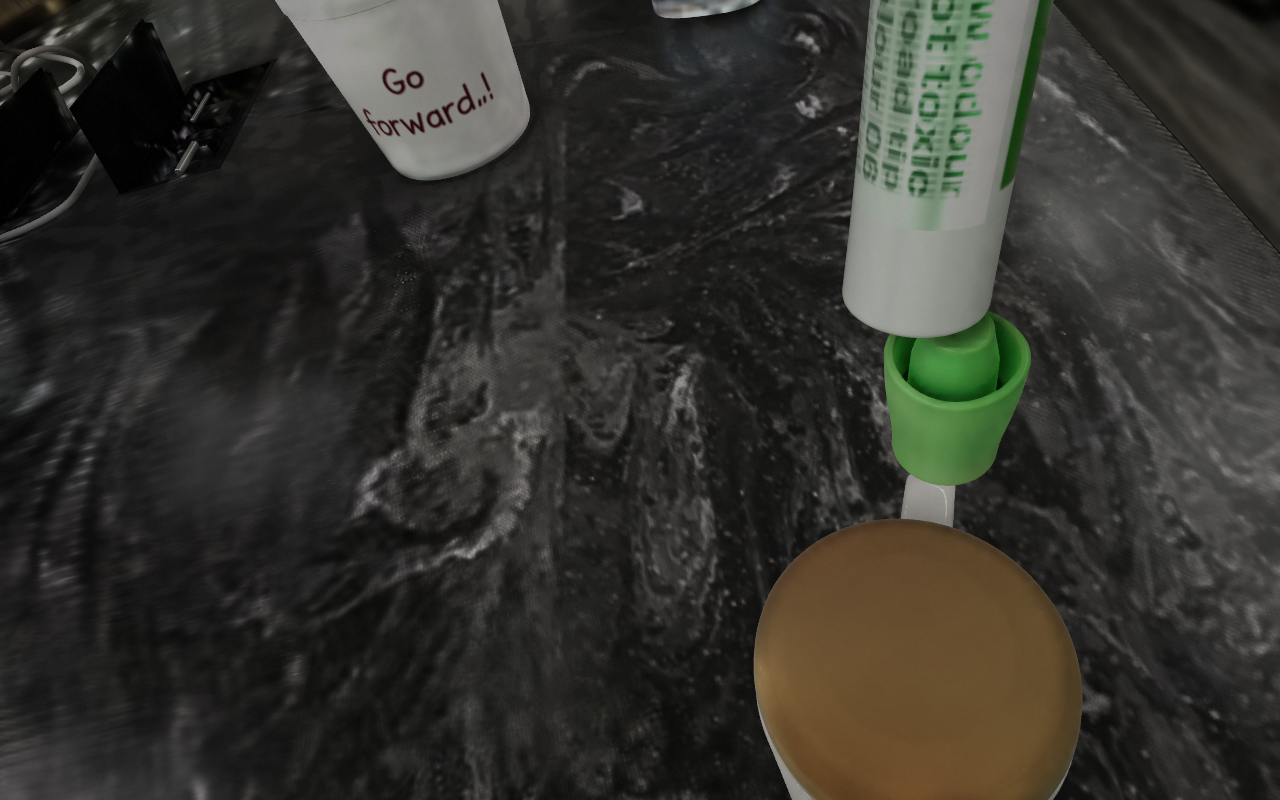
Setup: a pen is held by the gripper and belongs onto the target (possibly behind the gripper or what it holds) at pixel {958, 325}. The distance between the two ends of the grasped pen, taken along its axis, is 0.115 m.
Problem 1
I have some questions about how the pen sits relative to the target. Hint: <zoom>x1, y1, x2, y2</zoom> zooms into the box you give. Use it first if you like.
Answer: <zoom>760, 40, 1130, 410</zoom>
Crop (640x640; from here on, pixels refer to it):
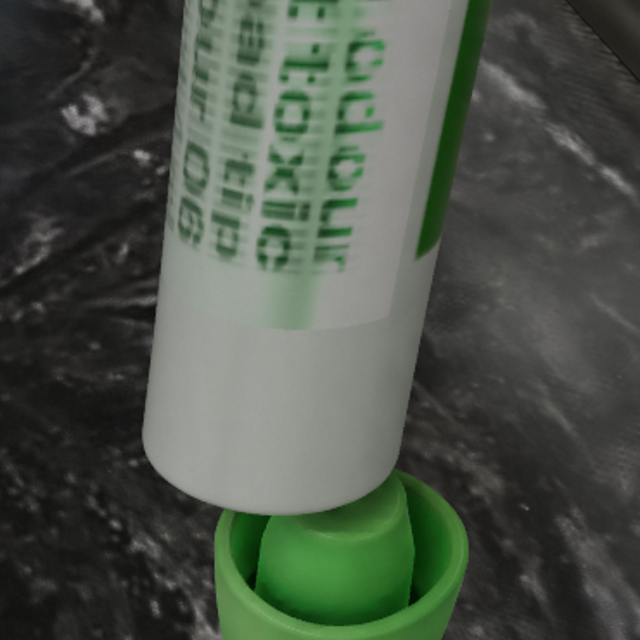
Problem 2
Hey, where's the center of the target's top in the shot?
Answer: (343, 494)
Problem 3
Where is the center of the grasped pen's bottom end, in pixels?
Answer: (266, 446)
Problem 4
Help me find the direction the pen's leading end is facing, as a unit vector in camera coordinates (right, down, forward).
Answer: [0.12, 0.74, 0.66]
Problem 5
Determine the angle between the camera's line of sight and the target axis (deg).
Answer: 42.4°
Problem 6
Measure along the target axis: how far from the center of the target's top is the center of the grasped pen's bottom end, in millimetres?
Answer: 3 mm
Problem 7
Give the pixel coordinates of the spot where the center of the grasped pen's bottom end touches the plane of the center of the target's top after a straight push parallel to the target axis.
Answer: (264, 477)
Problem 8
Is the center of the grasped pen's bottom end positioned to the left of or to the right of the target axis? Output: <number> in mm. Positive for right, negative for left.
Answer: -6
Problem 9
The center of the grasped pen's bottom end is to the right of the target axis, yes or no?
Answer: no
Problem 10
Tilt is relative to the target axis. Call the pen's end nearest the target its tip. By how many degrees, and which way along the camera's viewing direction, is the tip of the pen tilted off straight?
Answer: 11.5° toward the camera
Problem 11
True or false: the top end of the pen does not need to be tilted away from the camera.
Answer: True
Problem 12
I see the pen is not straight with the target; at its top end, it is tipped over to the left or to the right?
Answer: It is tipped to the right.
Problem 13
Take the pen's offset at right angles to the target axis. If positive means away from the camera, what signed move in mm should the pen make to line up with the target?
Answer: -1 mm
